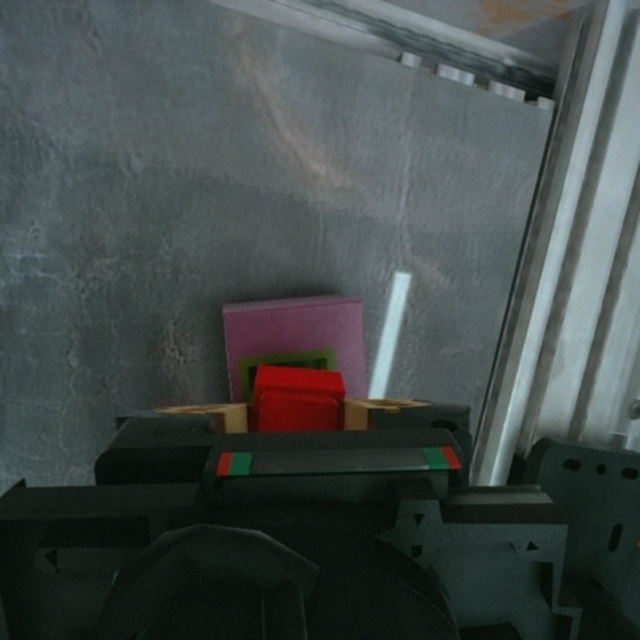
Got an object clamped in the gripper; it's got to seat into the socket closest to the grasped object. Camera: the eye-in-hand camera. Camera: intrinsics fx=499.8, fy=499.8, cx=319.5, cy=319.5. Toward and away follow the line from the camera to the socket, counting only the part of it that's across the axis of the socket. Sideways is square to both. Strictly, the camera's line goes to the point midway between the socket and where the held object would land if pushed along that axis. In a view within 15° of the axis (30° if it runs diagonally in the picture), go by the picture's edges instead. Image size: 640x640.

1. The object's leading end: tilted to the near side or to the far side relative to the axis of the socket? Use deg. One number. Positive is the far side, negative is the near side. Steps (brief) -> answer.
Leading end at (296, 406)
20 mm back along its center line: (296, 430)
If it were straight, that would be at (305, 423)
The difference has a component of 1.6 px to the far side
At about 2.7 px/mm, that's 1.6 / 2.7 = 0.6 mm
Its rear end leans asin(0.6 / 20) = 2° that way, so its leading end points to the near side
So: -2
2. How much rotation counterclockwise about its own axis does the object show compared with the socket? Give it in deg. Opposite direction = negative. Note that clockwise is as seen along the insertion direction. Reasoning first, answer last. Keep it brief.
Across its leading end, its midline runs from (255, 403) to (336, 409)
Matched to the socket, that would run from (255, 409) to (336, 403)
So it's rolled about 9° clockwise
So: -9
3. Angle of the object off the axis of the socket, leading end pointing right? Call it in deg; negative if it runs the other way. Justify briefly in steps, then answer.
Leading end at (296, 406)
20 mm back along its center line: (296, 430)
If it were straight, that would be at (305, 423)
The difference has a component of 10.9 px left
At about 2.89 px/mm, that's 10.9 / 2.89 = 3.8 mm
Its rear end leans asin(3.8 / 20) = 11° that way, so its leading end points right
So: 11
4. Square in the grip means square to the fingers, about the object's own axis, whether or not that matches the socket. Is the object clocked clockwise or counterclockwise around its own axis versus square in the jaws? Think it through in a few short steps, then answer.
Across its leading end, its midline runs from (255, 403) to (336, 409)
Square in the fingers, that would run from (255, 407) to (336, 406)
So it's rolled about 6° clockwise
So: clockwise
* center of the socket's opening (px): (290, 400)
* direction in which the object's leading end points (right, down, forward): [-0.05, -0.24, 0.97]
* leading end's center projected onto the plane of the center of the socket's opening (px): (292, 399)
